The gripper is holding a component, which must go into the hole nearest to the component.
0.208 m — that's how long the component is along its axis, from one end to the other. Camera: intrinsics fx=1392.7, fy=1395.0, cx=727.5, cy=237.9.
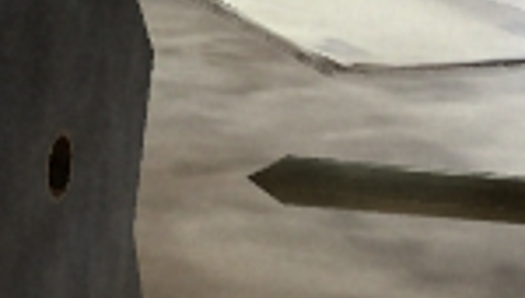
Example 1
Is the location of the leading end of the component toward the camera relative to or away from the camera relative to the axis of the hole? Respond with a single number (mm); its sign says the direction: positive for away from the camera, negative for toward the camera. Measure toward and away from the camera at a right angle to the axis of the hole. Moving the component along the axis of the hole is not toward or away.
4
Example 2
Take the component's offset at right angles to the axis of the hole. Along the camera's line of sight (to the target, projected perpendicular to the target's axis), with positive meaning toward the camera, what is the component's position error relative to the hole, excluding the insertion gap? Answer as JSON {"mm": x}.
{"mm": -4}
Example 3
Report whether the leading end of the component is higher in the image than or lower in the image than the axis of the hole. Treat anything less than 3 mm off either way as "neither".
neither
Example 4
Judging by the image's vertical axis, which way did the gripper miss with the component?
Up
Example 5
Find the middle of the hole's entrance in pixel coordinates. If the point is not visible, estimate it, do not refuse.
(60, 166)
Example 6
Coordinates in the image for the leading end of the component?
(245, 177)
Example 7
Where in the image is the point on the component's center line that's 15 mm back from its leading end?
(439, 193)
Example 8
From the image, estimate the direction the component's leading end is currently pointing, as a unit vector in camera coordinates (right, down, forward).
[-0.98, -0.08, -0.20]
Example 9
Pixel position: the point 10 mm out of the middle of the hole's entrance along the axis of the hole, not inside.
(198, 181)
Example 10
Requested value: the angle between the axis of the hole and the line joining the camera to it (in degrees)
71 degrees
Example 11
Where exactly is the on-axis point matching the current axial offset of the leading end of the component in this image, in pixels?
(233, 185)
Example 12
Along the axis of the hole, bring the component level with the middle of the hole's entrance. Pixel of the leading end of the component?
(79, 158)
